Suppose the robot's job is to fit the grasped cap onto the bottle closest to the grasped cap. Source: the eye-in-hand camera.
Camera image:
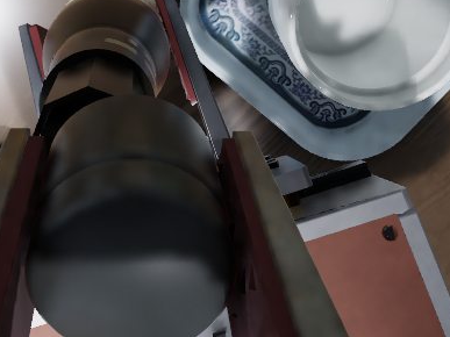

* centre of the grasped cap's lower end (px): (130, 169)
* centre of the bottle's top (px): (90, 145)
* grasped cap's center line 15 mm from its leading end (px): (131, 224)
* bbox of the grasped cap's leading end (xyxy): [47, 94, 213, 238]
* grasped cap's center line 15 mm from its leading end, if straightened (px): (130, 213)
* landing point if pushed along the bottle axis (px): (130, 143)
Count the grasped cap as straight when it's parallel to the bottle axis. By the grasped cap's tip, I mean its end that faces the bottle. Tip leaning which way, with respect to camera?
Toward the camera.
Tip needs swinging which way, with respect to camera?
Away from the camera.
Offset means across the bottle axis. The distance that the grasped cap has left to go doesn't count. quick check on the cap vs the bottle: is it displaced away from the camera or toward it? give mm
toward the camera, 1 mm
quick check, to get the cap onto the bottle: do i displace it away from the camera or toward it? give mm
away from the camera, 1 mm
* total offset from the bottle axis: 8 mm
